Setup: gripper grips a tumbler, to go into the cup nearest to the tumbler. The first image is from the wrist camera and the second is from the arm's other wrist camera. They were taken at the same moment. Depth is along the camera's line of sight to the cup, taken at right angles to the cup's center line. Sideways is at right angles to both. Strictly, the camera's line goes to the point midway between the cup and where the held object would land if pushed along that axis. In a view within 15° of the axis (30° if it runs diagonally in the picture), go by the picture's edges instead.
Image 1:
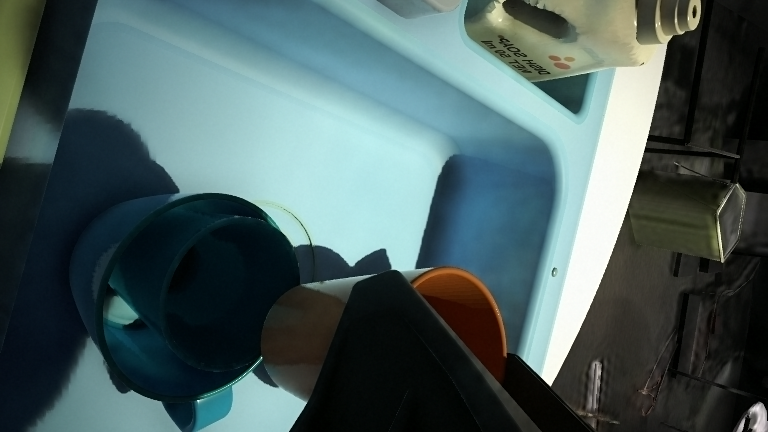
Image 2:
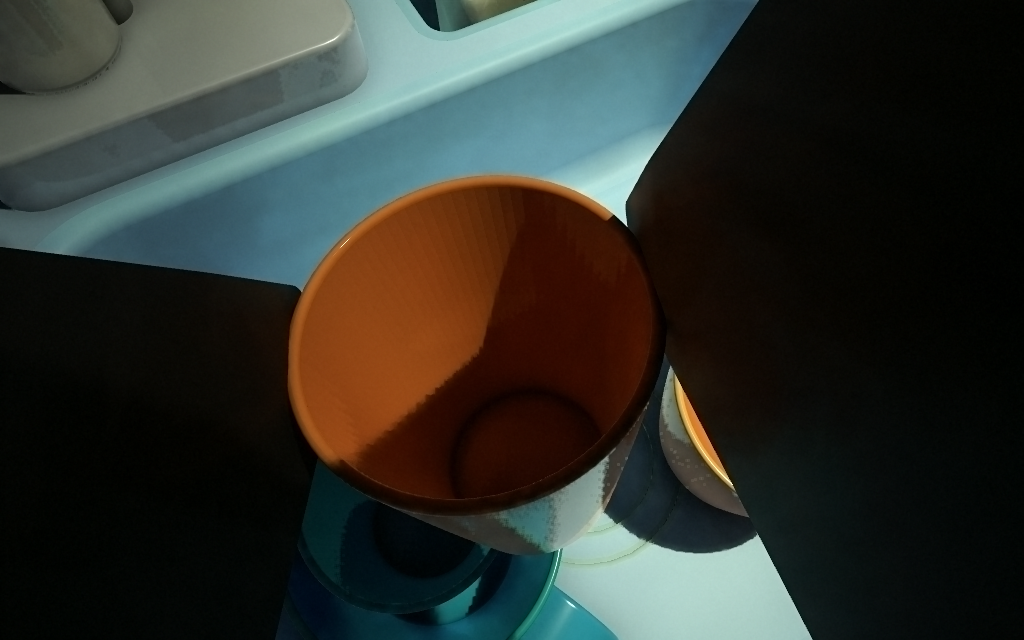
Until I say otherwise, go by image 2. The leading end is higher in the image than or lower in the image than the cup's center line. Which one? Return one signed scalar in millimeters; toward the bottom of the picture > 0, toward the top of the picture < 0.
-3.4

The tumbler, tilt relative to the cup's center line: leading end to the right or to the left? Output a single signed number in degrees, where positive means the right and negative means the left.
11

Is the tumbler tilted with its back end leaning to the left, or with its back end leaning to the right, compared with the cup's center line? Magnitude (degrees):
11 degrees left

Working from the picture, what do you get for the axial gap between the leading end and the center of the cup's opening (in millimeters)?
6.4

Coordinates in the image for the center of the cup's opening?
[403, 491]

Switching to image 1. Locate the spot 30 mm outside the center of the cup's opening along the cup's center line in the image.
[309, 328]

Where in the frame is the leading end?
[306, 338]

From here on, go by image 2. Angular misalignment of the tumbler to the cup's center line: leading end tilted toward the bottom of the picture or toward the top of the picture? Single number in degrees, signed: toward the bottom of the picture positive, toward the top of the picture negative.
7

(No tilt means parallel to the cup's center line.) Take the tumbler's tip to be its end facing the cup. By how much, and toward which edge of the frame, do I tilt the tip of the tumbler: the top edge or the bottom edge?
7° toward the top edge

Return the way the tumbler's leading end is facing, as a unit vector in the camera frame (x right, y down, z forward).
[0.15, 0.50, 0.85]

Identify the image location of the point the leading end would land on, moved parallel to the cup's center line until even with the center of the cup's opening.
[527, 473]

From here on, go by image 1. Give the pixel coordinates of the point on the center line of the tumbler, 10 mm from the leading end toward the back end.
[328, 341]

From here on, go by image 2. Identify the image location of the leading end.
[529, 467]

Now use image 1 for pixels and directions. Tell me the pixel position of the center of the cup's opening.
[237, 295]

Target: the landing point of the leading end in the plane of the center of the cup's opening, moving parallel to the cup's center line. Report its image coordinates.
[293, 331]

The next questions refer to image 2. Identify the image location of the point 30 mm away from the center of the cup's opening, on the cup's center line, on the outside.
[377, 459]

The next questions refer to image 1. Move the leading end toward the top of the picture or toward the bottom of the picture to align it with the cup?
Up

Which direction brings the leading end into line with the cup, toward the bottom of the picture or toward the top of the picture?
Up

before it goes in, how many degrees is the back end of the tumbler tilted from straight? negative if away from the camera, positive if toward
+9°

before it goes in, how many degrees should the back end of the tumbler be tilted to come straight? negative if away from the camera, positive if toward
-9°
